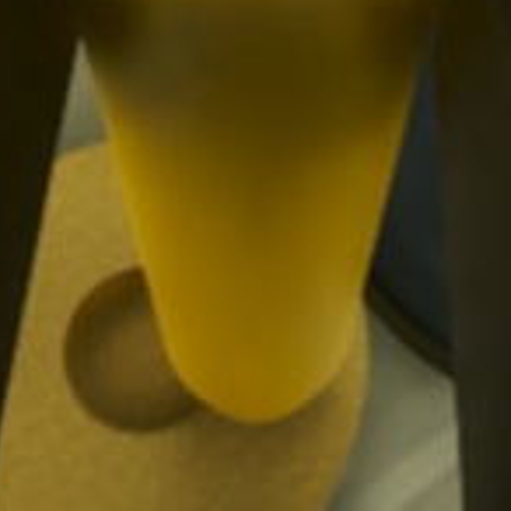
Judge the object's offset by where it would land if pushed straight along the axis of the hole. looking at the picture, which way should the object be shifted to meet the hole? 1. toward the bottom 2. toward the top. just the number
2
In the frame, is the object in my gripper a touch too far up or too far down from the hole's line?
down
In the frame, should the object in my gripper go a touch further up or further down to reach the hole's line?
up
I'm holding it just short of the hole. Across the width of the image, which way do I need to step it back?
To the left.
